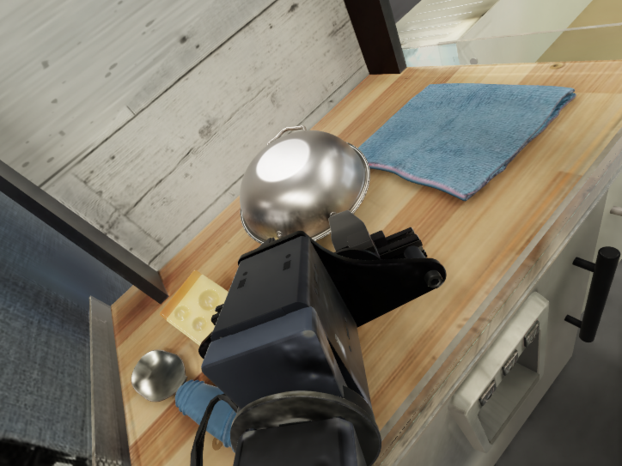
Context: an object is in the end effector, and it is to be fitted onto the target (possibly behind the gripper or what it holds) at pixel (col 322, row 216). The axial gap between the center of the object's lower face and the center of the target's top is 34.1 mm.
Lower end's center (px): [303, 187]
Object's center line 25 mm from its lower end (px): [288, 162]
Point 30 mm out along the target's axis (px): [305, 190]
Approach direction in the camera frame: [0.48, 0.63, 0.61]
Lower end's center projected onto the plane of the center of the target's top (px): [324, 218]
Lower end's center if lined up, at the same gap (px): [302, 186]
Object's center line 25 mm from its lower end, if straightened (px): [286, 160]
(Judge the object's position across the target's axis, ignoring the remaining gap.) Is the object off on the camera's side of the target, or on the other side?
the camera's side
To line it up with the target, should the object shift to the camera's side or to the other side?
the other side
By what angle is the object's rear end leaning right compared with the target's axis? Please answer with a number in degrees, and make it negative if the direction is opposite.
+1
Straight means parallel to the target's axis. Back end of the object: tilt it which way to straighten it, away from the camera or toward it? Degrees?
Away from the camera, 7°
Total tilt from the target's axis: 7 degrees
